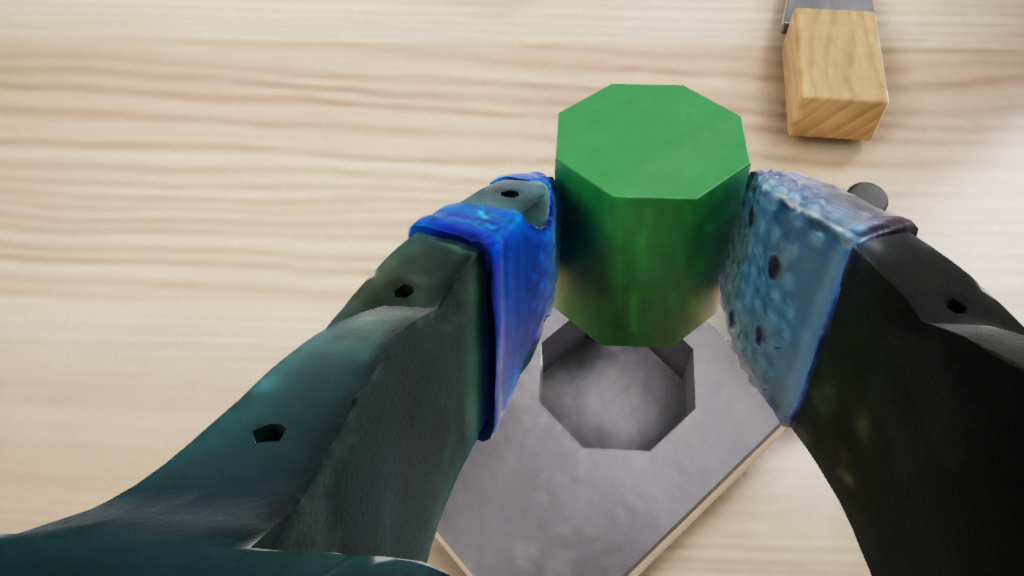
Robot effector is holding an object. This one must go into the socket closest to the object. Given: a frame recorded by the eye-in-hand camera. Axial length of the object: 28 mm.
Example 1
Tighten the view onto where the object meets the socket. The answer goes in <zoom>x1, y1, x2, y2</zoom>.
<zoom>380, 96, 860, 576</zoom>
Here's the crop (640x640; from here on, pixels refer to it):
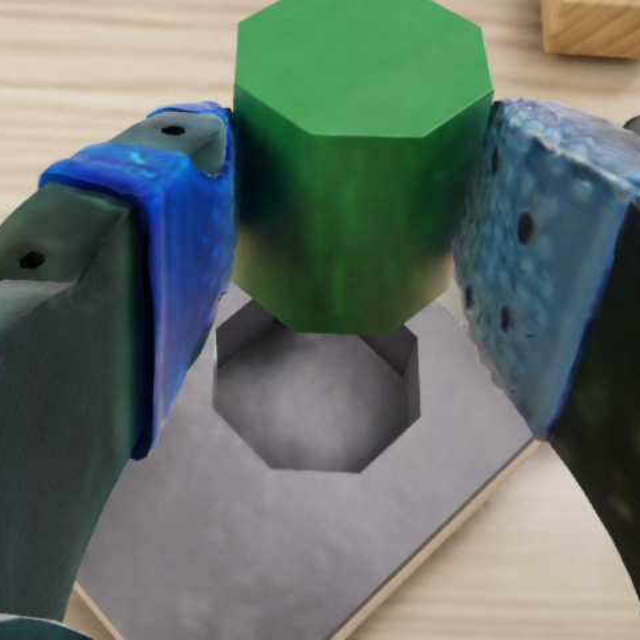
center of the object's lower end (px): [337, 254]
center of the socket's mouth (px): [315, 371]
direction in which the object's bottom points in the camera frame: [0.03, 0.68, 0.73]
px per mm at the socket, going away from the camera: 6.5
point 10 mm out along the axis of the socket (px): [320, 343]
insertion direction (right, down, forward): [0.04, 0.47, 0.88]
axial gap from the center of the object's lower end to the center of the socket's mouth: 35 mm
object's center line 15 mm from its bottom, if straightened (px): [349, 184]
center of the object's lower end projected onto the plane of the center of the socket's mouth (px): [317, 371]
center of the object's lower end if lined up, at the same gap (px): [335, 254]
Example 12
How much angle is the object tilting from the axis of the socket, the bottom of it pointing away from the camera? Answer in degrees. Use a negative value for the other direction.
-15
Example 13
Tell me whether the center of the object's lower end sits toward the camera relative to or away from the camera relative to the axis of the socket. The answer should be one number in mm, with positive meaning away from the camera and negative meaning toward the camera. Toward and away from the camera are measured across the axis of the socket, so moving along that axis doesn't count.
0
